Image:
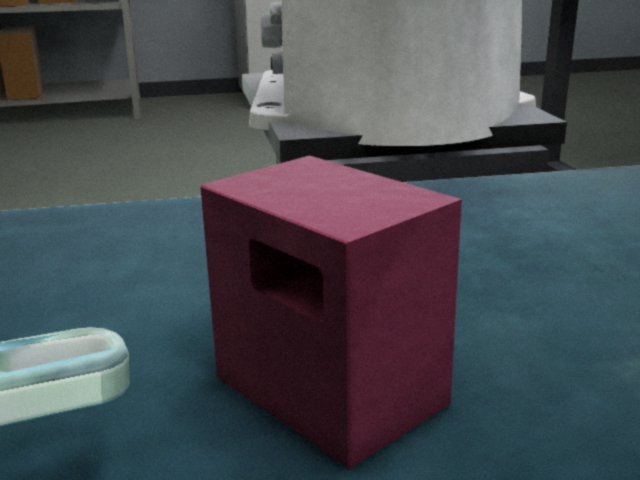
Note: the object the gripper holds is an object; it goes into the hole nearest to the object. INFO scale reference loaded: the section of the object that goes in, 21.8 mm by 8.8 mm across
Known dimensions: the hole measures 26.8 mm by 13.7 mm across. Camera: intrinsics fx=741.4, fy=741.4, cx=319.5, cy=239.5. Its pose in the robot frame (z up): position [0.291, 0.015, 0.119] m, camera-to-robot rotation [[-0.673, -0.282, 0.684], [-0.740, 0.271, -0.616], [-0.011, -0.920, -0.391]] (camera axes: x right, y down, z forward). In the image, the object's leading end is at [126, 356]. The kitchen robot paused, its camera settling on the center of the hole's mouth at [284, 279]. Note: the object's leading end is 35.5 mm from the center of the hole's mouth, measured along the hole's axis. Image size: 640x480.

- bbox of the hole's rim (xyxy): [248, 236, 323, 324]
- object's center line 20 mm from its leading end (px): [31, 374]
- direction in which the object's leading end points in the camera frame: [0.85, -0.11, 0.51]
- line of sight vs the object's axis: 75.3°
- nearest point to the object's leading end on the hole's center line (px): [151, 331]
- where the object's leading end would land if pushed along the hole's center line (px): [252, 304]
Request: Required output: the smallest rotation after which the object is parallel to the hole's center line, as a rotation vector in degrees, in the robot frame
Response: [-6, 0, 11]
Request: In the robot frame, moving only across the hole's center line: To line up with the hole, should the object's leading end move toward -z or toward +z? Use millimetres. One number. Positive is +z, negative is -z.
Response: 12
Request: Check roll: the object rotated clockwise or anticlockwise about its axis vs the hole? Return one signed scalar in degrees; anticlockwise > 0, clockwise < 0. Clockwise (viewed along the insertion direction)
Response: 0.9
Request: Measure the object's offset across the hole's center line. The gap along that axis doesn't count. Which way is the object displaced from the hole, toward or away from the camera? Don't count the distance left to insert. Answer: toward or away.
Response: away
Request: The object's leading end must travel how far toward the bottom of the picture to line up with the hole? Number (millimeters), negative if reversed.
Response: -3
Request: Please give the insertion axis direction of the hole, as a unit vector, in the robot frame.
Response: [0.00, -1.00, 0.00]
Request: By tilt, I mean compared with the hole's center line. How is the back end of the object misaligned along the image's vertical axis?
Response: Tilted up
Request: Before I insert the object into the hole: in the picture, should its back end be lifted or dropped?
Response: Dropped
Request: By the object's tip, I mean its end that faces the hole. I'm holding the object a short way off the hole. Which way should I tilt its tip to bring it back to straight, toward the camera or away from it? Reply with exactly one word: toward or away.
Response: away
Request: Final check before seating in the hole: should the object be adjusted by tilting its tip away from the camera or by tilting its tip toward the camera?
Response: It should be adjusted by tilting its tip 6.4° away from the camera.
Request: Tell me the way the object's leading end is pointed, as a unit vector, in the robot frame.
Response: [-0.20, -0.97, -0.11]
